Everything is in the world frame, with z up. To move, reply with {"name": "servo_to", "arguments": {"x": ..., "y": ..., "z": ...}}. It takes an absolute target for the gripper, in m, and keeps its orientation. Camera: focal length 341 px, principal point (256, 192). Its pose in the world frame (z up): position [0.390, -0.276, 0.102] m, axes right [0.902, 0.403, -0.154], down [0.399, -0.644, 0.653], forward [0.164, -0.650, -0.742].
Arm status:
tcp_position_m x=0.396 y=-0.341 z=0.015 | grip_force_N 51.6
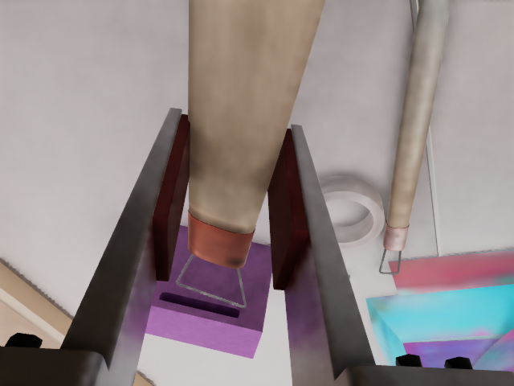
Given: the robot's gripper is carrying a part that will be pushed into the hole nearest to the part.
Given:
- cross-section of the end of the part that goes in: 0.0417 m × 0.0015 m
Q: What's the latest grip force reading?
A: 51.6 N
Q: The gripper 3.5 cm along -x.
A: {"name": "servo_to", "arguments": {"x": 0.361, "y": -0.341, "z": 0.015}}
